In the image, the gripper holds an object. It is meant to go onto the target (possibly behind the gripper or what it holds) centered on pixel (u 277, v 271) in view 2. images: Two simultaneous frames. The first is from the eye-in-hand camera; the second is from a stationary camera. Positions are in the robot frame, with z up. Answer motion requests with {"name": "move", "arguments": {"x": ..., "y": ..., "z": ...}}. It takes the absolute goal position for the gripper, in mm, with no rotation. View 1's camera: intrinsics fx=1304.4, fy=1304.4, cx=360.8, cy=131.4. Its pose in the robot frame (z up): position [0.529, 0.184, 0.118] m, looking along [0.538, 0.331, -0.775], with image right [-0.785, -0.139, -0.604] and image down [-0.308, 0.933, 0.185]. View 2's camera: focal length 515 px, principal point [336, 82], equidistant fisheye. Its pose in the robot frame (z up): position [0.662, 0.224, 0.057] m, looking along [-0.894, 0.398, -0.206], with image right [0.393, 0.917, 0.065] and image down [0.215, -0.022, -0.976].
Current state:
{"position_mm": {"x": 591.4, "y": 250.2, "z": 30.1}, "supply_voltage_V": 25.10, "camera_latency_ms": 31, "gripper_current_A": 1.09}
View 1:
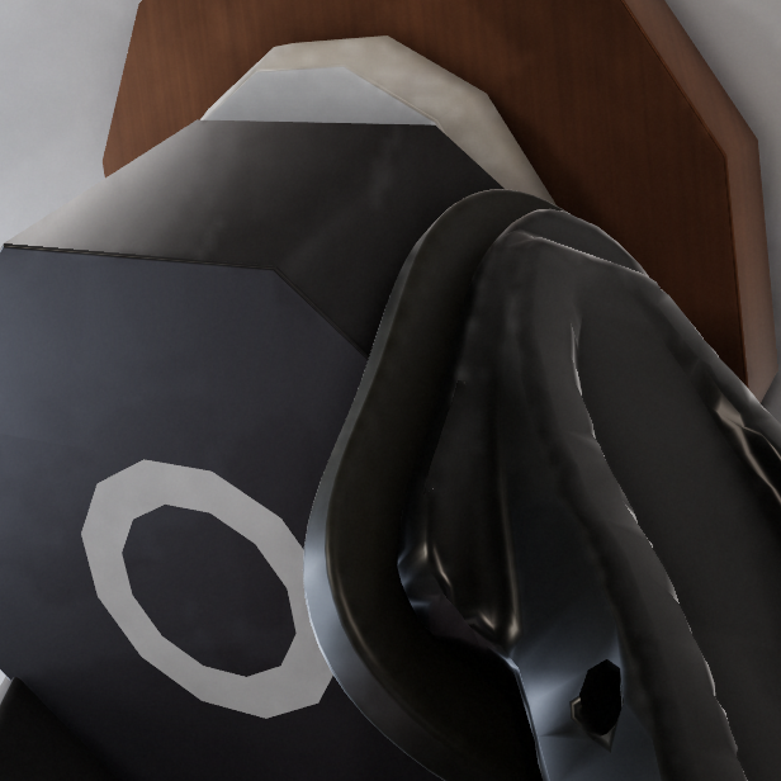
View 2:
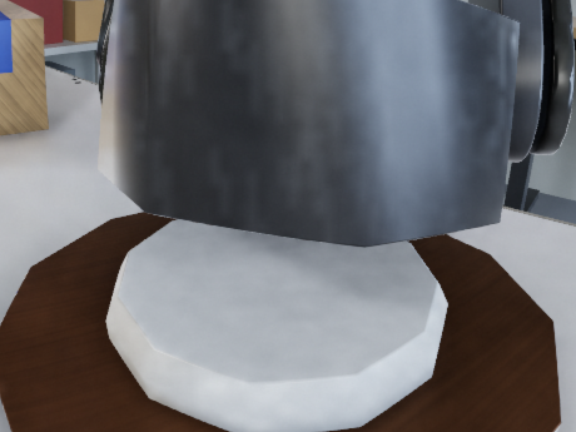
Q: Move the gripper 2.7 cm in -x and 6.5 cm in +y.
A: {"name": "move", "arguments": {"x": 564.4, "y": 315.2, "z": 30.1}}

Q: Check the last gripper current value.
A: 1.09 A

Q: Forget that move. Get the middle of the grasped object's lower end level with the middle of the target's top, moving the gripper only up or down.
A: {"name": "move", "arguments": {"x": 591.4, "y": 250.2, "z": 22.5}}
